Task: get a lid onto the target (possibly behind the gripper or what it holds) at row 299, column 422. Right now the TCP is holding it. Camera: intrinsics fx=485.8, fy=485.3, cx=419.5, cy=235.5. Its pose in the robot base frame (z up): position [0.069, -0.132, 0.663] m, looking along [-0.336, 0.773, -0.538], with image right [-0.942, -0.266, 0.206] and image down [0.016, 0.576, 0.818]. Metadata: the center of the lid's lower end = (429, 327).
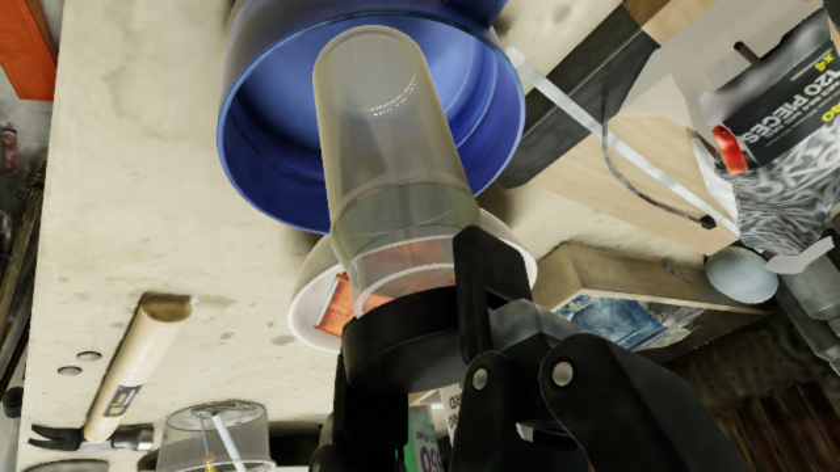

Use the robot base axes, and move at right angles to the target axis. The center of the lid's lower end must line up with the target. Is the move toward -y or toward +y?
-y

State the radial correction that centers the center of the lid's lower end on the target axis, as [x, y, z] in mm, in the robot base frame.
[0.7, -1.7, 0.0]

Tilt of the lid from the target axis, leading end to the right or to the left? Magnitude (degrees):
0 deg

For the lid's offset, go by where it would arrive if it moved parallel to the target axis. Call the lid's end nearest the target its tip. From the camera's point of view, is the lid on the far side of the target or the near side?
The far side

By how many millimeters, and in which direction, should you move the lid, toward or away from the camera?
1.8 mm toward the camera

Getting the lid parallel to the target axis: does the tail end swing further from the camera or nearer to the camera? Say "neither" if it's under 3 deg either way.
neither

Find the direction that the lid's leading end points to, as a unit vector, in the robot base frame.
[0.01, -0.01, -1.00]

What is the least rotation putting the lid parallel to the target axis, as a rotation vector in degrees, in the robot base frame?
[1, 1, 0]

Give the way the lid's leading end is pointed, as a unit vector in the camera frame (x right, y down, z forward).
[-0.21, -0.82, 0.52]

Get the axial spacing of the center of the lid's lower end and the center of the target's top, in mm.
7.9

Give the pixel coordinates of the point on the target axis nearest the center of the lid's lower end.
(428, 324)

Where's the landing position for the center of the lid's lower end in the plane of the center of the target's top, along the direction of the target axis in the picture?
(423, 302)

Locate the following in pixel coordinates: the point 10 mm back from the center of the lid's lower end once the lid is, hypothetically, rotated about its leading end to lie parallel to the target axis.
(437, 360)
